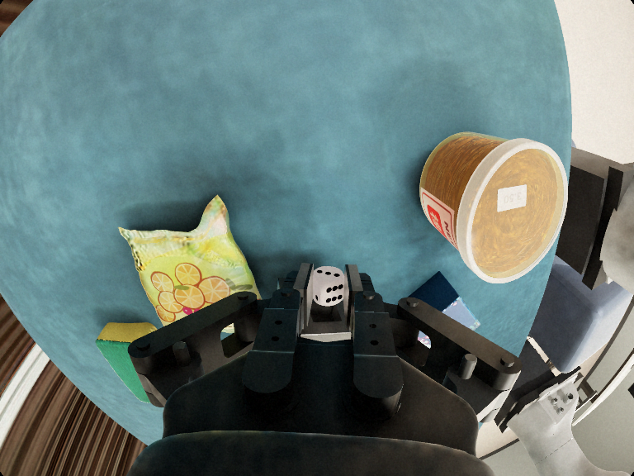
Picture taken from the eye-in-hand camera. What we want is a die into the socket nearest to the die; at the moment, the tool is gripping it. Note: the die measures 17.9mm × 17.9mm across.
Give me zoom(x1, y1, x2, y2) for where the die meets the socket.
zoom(270, 240, 370, 340)
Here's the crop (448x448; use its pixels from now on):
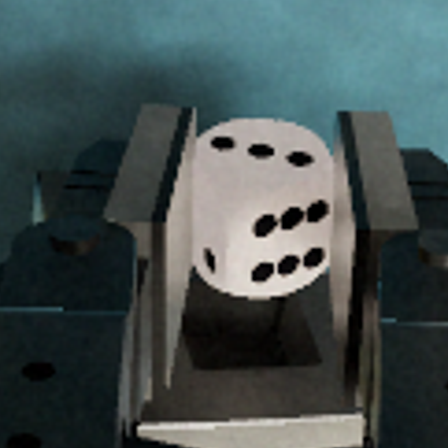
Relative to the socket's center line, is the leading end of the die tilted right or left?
right
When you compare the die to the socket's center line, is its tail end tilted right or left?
left
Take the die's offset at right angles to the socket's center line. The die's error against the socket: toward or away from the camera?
Away
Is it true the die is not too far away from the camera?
No
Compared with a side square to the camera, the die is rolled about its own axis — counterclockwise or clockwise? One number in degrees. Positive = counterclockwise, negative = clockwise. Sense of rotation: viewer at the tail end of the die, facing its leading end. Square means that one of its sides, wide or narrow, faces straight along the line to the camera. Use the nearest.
28
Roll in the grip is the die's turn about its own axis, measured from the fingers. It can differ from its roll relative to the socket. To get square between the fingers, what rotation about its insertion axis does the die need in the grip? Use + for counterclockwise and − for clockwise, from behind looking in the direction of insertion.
-28°
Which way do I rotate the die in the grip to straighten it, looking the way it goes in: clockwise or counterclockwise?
clockwise
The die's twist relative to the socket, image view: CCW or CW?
CCW
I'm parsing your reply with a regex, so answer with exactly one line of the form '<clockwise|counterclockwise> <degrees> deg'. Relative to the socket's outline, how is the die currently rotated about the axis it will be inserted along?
counterclockwise 13 deg
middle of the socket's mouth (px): (244, 323)
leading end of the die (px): (256, 259)
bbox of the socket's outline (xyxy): [168, 280, 324, 370]
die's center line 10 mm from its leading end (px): (259, 200)
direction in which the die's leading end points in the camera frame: [-0.01, 0.91, 0.42]
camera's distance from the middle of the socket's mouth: 17.3 cm
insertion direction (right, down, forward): [-0.15, 0.89, 0.43]
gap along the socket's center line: 9.8 mm
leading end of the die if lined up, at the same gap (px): (256, 269)
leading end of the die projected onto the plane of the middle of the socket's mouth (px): (244, 312)
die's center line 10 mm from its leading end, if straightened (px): (269, 201)
